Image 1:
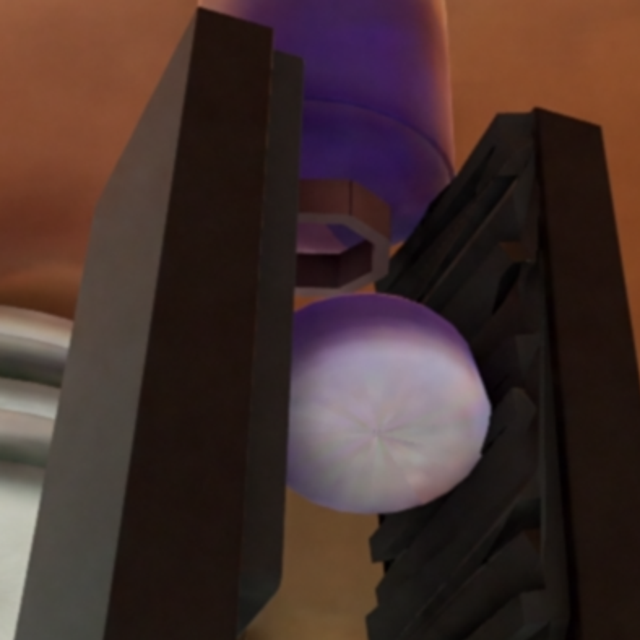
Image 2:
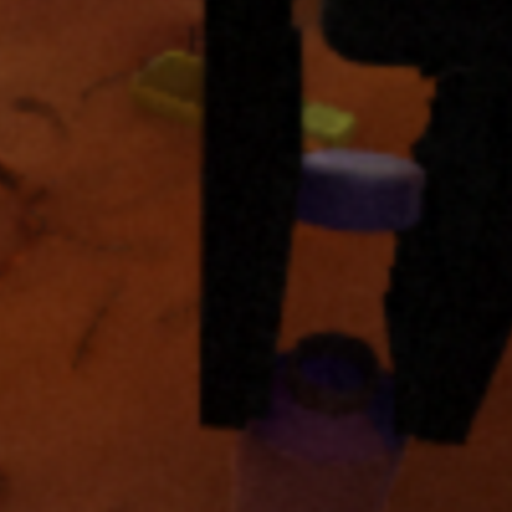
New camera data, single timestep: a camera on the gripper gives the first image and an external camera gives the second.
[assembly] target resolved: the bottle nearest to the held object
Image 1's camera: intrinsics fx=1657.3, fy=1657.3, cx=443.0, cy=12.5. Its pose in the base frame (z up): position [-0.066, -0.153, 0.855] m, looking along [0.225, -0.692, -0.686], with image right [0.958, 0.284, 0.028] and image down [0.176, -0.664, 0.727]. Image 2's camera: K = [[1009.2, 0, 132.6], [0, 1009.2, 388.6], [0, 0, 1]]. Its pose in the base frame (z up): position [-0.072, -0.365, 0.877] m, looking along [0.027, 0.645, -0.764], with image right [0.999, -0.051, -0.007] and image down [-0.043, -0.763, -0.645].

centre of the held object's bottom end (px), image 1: (362, 374)
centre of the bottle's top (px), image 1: (317, 256)
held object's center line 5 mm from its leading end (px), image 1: (371, 415)
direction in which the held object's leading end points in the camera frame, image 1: [-0.18, -0.42, 0.89]
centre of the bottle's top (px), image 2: (334, 364)
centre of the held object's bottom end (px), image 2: (350, 216)
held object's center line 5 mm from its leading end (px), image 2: (355, 180)
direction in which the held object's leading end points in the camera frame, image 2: [-0.03, 0.89, 0.46]
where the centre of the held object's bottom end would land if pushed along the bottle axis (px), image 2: (331, 310)
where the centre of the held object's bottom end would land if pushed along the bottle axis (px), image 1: (363, 188)

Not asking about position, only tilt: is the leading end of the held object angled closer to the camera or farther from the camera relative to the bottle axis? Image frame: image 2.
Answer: closer

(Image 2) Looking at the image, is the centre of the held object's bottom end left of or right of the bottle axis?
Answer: left

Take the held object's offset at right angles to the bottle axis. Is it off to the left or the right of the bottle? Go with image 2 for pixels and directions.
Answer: left

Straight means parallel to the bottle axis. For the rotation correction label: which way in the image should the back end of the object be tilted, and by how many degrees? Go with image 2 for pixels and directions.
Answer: Right, 4.2°

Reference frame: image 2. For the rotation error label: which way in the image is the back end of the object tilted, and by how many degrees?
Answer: Left, 4.2°

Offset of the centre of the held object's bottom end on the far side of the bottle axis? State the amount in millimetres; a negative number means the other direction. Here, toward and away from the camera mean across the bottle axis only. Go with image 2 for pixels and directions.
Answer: 10.5
